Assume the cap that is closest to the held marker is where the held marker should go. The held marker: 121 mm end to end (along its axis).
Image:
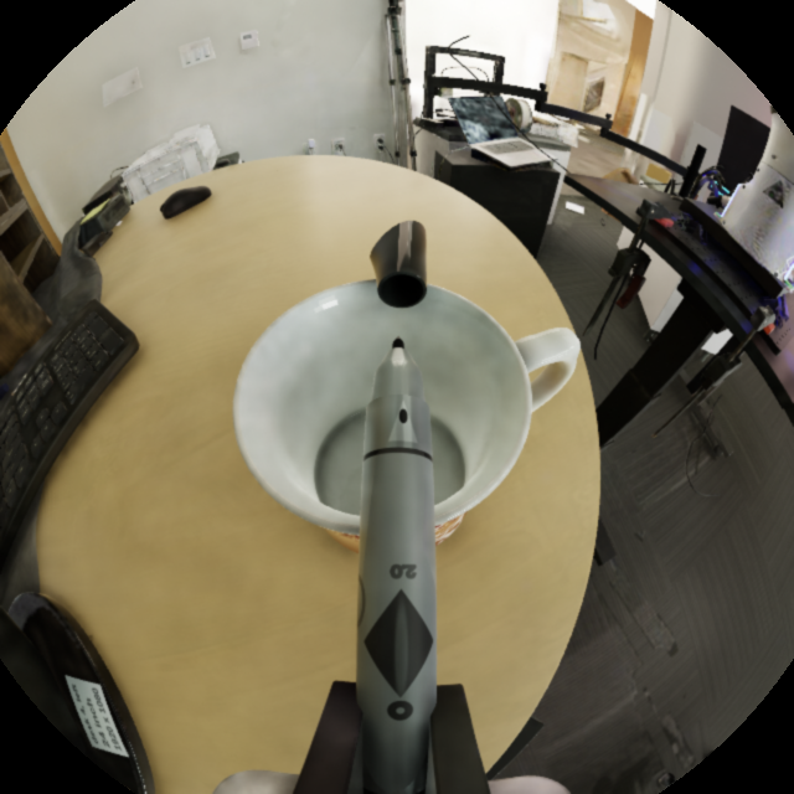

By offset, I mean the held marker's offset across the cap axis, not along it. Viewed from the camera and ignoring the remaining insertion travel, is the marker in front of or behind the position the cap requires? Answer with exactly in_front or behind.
in_front

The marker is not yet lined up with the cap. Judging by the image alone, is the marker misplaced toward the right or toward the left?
Toward the left
